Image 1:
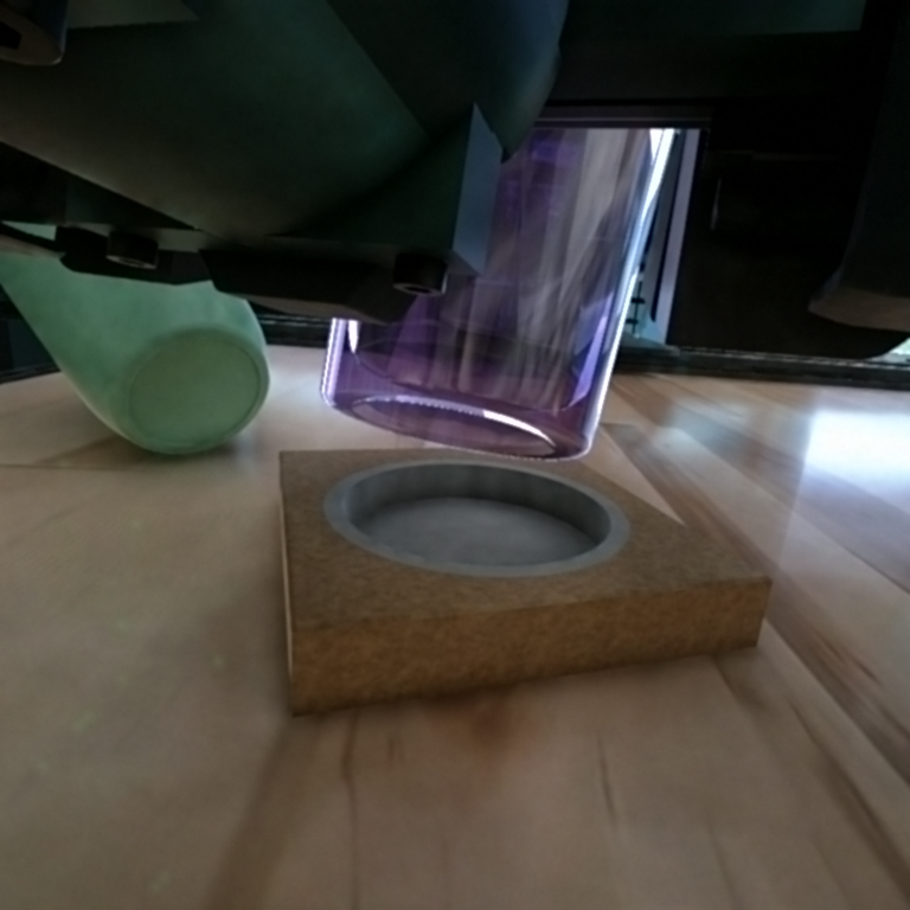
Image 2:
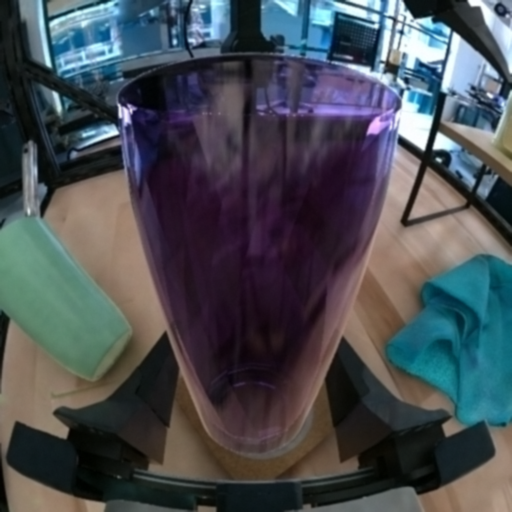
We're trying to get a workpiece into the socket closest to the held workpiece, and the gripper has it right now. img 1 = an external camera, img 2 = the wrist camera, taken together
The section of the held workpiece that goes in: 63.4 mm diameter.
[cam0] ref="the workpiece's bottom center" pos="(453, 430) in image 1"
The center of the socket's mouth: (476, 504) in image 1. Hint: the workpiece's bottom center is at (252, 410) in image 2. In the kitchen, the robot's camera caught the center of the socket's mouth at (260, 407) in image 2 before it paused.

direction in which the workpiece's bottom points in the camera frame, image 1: [-0.20, 0.97, -0.13]
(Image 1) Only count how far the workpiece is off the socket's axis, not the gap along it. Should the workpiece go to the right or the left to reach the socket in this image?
The right
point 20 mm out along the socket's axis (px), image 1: (482, 424)
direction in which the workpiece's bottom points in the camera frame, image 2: [-0.02, 0.92, 0.40]
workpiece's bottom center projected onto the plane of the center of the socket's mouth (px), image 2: (252, 414)
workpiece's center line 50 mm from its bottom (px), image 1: (495, 229)
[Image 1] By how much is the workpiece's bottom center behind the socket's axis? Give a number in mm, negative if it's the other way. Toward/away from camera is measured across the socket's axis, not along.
-2.6
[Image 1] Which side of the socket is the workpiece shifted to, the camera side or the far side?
The camera side, 2.6 mm.
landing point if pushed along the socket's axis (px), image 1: (448, 505)
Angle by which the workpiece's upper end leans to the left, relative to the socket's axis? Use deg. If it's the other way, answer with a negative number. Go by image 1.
-7.1
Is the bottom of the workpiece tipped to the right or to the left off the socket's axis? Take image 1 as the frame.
left
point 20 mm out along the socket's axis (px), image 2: (262, 403)
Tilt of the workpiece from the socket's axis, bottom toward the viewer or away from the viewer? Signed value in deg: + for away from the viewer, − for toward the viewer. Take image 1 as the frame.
-23.9
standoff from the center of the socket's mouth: 18.6 mm
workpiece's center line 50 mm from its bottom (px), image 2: (253, 354)
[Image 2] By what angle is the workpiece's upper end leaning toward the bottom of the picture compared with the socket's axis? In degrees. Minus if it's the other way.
-24.9
